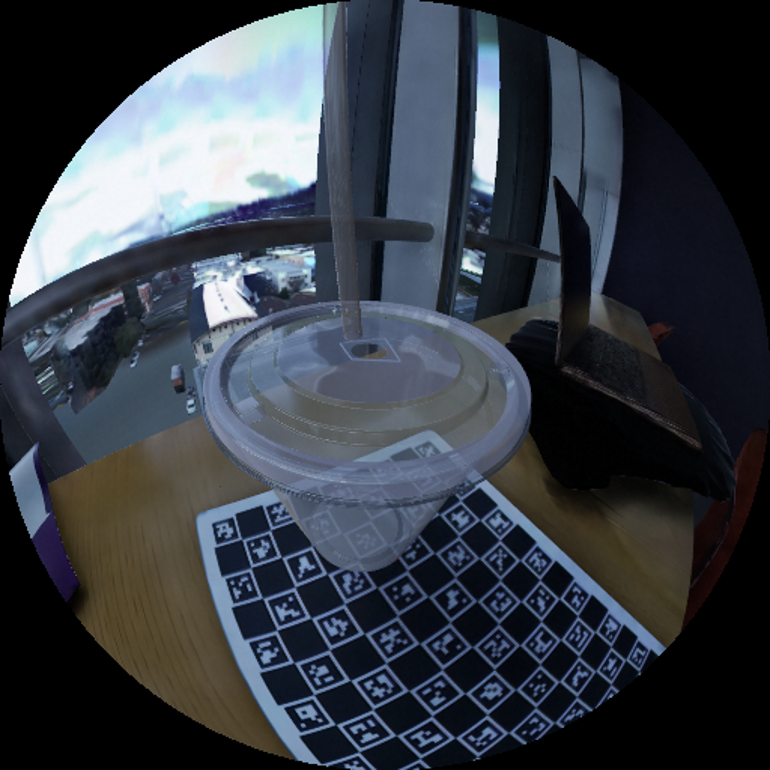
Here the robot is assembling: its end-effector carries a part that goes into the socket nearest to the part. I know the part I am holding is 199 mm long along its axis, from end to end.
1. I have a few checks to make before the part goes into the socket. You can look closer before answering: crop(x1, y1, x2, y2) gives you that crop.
crop(260, 240, 420, 400)
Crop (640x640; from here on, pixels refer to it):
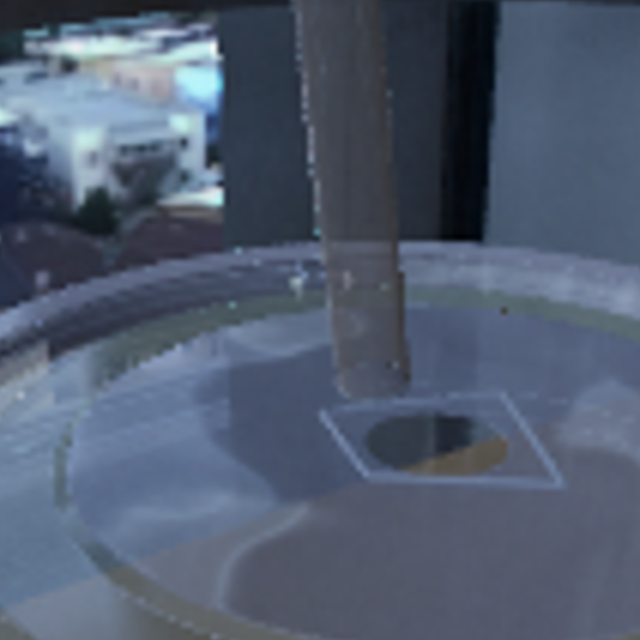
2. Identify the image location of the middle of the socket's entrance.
(456, 433)
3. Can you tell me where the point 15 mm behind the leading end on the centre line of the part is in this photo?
(356, 211)
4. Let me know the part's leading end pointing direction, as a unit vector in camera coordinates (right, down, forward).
[0.02, 0.73, 0.68]
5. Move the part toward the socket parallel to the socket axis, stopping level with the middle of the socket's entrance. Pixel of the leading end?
(374, 401)
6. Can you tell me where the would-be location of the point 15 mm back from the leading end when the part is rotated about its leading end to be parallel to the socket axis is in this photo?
(376, 201)
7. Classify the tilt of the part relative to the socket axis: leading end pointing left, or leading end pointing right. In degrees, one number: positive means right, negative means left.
5
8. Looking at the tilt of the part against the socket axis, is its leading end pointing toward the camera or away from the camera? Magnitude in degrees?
Away, 8 degrees
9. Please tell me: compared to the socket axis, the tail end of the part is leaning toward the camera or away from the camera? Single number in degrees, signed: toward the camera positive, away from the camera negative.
8
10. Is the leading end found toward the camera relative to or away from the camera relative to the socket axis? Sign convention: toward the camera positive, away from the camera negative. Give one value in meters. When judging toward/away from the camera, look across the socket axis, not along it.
-0.0056
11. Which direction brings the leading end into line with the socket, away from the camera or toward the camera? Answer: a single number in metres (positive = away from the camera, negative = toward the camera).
-0.0056
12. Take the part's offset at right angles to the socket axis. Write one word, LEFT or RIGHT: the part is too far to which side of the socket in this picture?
LEFT
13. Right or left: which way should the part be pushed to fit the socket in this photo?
It should be pushed to the right.
